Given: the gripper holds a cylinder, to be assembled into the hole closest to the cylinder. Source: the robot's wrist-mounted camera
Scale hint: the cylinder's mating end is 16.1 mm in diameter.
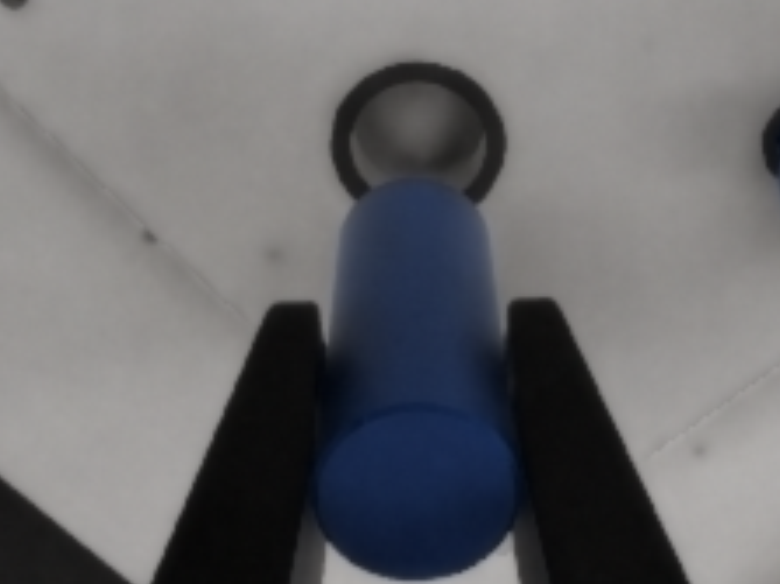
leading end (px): x=414, y=247
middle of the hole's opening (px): x=418, y=145
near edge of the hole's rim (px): x=419, y=81
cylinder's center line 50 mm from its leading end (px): x=422, y=494
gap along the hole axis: 32.2 mm
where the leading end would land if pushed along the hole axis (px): x=417, y=134
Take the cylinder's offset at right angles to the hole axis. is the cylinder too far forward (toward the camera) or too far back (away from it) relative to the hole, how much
too far forward, 1.5 mm
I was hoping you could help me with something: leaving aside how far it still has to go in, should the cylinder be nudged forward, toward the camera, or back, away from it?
back
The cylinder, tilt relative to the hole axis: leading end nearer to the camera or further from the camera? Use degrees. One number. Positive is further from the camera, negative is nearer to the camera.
3
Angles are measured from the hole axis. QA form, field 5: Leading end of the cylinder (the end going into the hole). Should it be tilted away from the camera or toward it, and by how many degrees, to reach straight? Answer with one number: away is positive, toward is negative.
-3°
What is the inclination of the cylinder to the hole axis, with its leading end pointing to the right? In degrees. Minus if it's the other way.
-1
